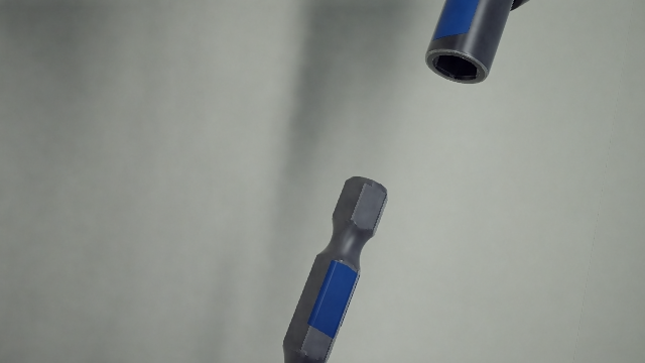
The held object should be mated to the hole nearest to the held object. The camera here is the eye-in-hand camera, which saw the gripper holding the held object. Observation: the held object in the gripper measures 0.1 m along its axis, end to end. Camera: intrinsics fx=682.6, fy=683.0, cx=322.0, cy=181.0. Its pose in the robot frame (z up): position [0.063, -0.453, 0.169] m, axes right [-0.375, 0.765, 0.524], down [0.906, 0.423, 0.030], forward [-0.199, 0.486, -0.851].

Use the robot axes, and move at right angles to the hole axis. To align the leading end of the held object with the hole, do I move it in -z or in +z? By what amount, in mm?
2.0 mm +z
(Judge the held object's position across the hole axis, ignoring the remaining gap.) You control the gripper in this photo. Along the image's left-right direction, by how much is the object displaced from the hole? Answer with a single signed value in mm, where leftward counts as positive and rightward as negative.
+6.3 mm
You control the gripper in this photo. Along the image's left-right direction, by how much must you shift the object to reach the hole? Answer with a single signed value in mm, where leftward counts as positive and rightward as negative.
-6.3 mm
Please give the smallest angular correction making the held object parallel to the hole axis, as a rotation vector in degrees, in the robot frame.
[0, -1, 0]
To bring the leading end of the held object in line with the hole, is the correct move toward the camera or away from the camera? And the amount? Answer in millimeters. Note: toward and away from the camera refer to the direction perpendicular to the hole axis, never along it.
2.0 mm away
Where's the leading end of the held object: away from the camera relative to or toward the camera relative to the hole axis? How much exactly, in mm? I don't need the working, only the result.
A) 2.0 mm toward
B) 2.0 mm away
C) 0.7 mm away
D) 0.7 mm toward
A
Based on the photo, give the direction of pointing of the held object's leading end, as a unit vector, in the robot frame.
[-1.00, 0.00, -0.03]
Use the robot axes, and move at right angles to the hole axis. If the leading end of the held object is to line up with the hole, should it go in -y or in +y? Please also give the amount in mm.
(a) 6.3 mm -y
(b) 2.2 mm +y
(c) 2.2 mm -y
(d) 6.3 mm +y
d
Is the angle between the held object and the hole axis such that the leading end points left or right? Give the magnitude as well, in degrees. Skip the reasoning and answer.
1° right
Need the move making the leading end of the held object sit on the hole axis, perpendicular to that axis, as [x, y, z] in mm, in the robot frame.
[-0.1, 6.3, 2.0]
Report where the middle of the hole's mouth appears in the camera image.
(455, 67)
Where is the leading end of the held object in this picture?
(369, 183)
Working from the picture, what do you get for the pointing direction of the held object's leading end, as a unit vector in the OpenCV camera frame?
[0.36, -0.91, 0.22]
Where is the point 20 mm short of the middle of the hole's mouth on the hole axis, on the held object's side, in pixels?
(414, 184)
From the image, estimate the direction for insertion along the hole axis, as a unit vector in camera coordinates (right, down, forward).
[0.35, -0.91, 0.24]
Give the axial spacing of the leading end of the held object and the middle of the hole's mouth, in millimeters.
22.7
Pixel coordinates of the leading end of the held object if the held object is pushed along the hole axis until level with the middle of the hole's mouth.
(419, 49)
